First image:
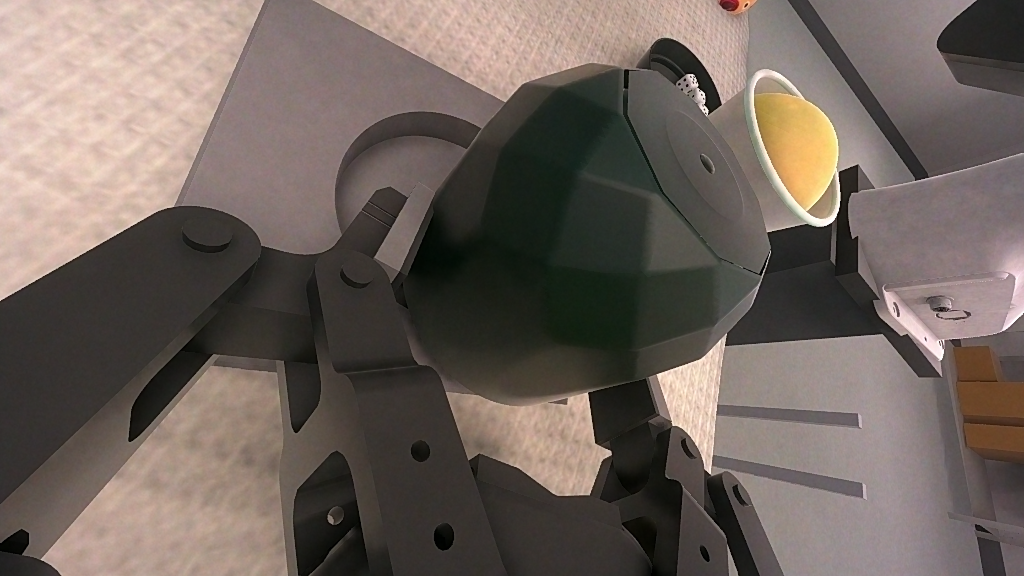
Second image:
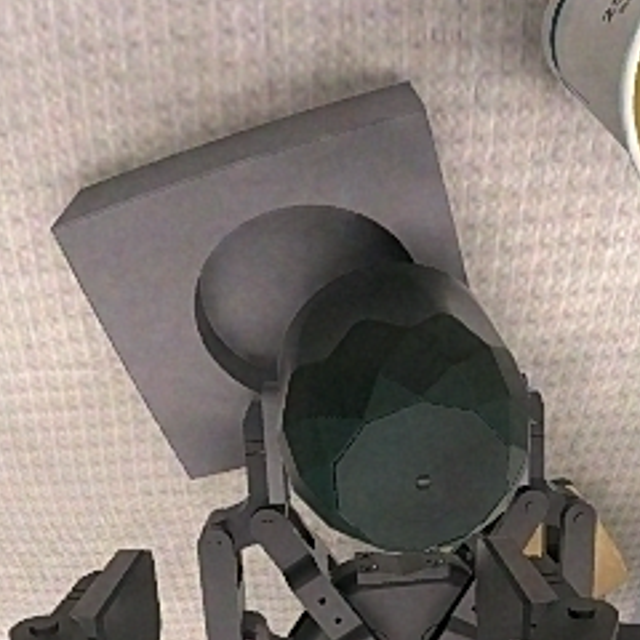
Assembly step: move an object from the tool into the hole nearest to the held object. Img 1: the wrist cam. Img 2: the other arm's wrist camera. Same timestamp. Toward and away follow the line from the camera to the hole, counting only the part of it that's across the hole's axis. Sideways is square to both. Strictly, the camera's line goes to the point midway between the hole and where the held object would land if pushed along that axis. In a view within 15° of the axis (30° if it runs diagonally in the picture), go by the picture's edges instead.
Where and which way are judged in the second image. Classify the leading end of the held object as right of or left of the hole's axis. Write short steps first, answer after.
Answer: Leading end at (391, 370), hole at (309, 312)
Gap along the axis ≈ 9.6 mm
Pushed straight in, it lands at (388, 354)
Its miss has a component of 74.3 px right
Scale that way ≈ 2.94 px/mm
Offset = 74.3 / 2.94 = 25.3 mm
Answer: Right
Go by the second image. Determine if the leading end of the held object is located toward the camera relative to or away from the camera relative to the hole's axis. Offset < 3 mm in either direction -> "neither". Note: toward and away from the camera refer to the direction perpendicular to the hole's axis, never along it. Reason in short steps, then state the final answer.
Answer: The second image: leading end at (391, 370), hole at (309, 312)
The first image: leading end at (514, 287), hole at (457, 212)
Let g be the gap along the axis, d the offset away from the second image's camera, and s the offset to the right in the second image
s ≈ 25.2 mm
In the second image it looks 19.9 mm out along the axis: 0.52 g + 0.85 d - 0.09 s = 19.9
In the first image it looks -5.2 mm out along the axis: 0.53 g - 0.81 d + 0.24 s = -5.2
Solving: g = 9.6 mm, d = 20.2 mm
Answer: Away
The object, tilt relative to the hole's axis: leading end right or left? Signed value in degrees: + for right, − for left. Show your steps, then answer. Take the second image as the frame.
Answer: Leading end at (391, 370)
50 mm back along its center line: (412, 448)
If it were straight, that would be at (409, 475)
The difference has a component of 4.6 px right
At about 3.6 px/mm, that's 4.6 / 3.6 = 1.3 mm
Its rear end leans asin(1.3 / 50) = 1° that way, so its leading end points left
Answer: -1
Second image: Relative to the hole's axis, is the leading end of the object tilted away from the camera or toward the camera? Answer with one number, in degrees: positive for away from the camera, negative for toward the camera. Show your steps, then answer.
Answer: Leading end at (391, 370)
50 mm back along its center line: (412, 448)
If it were straight, that would be at (409, 475)
The difference has a component of 23.7 px toward the camera
At about 2.58 px/mm, that's 23.7 / 2.58 = 9.2 mm
Its rear end leans asin(9.2 / 50) = 11° that way, so its leading end points away from the camera
Answer: 11
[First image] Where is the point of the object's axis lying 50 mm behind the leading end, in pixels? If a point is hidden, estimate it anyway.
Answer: (636, 207)
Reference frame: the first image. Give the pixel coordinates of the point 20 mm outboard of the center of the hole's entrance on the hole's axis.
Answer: (480, 186)
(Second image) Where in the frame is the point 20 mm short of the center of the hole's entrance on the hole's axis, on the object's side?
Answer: (310, 345)
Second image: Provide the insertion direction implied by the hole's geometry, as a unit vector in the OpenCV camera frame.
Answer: [-0.05, -0.56, 0.83]
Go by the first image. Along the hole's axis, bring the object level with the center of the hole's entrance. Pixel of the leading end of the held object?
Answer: (501, 292)
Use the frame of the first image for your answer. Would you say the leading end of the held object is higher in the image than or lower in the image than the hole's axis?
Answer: Lower
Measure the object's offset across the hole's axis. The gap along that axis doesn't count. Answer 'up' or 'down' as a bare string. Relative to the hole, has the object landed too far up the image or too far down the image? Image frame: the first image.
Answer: down
